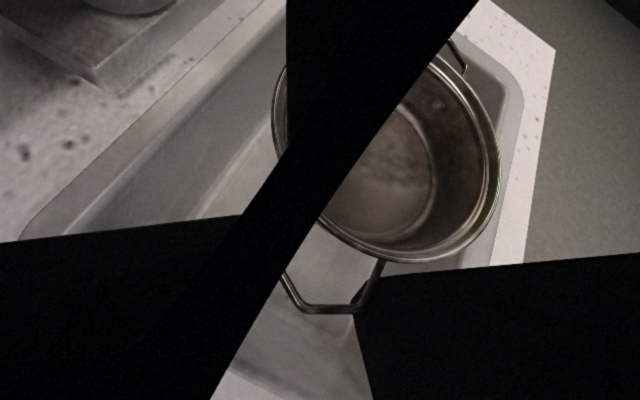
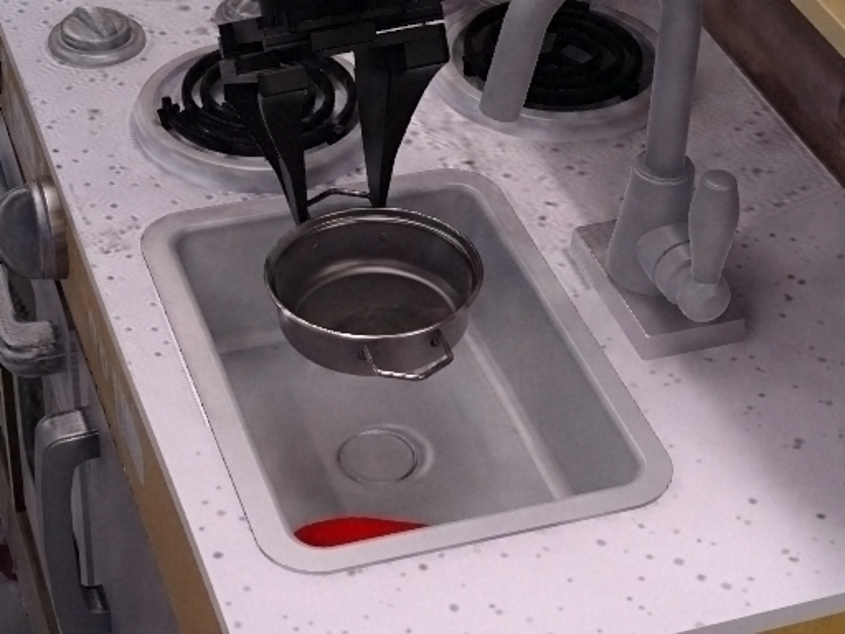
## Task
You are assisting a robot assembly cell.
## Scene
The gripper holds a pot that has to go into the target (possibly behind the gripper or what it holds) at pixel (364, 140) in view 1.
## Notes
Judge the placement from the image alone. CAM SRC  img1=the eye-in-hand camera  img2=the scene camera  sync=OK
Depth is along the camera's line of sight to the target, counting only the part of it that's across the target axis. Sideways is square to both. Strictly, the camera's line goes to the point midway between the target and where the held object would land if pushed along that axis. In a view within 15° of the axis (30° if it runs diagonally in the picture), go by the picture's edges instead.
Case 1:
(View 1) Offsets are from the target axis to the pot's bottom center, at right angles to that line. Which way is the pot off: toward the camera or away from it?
Toward the camera, 12 mm.
